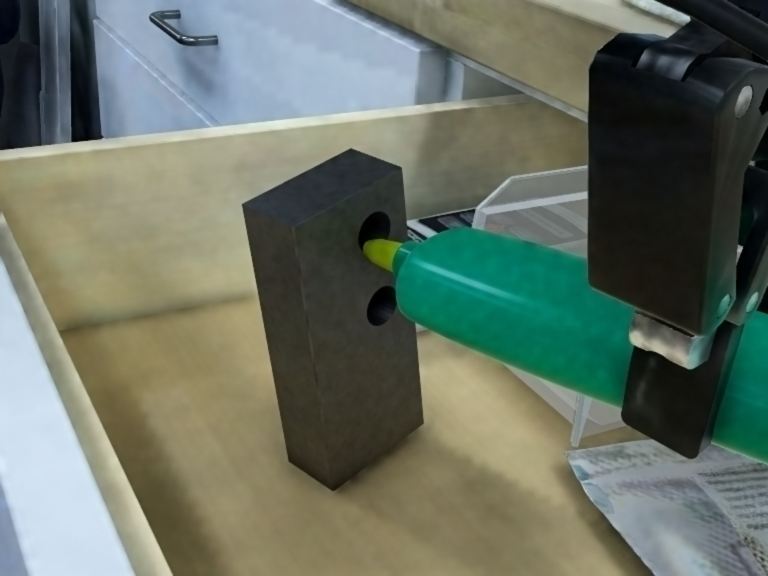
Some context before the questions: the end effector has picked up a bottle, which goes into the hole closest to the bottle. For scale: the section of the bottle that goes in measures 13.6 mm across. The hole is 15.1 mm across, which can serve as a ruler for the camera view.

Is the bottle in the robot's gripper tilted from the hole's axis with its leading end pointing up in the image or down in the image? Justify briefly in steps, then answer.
Leading end at [367, 247]
50 mm back along its center line: [486, 288]
If it were straight, that would be at [483, 299]
The difference has a component of 11.5 px up in the image
At about 3.32 px/mm, that's 11.5 / 3.32 = 3.5 mm
Its rear end leans asin(3.5 / 50) = 4° that way, so its leading end points down in the image
So: down

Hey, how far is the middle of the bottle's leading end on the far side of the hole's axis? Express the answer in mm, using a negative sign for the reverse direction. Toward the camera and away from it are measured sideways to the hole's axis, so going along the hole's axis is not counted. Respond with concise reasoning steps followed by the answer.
Leading end at [367, 247], hole at [374, 232]
Gap along the axis ≈ 2.0 mm
Pushed straight in, it lands at [363, 245]
Its miss has a component of 4.8 px towards the camera
Scale that way ≈ 1.94 px/mm
Offset = 4.8 / 1.94 = 2.5 mm
So: -2.5

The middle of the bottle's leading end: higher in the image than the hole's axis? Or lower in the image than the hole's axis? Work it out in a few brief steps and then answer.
Leading end at [367, 247], hole at [374, 232]
Gap along the axis ≈ 2.0 mm
Pushed straight in, it lands at [363, 245]
Its miss has a component of 16.1 px down in the image
Scale that way ≈ 3.0 px/mm
Offset = 16.1 / 3.0 = 5.4 mm
So: lower

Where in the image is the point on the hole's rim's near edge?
[361, 226]

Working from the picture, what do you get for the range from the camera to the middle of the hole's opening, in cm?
35.6 cm

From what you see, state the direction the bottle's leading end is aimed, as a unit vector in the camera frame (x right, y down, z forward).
[-0.73, -0.27, 0.63]

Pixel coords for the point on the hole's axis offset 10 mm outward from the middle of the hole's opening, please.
[395, 242]

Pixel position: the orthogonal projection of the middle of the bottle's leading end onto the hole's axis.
[378, 234]
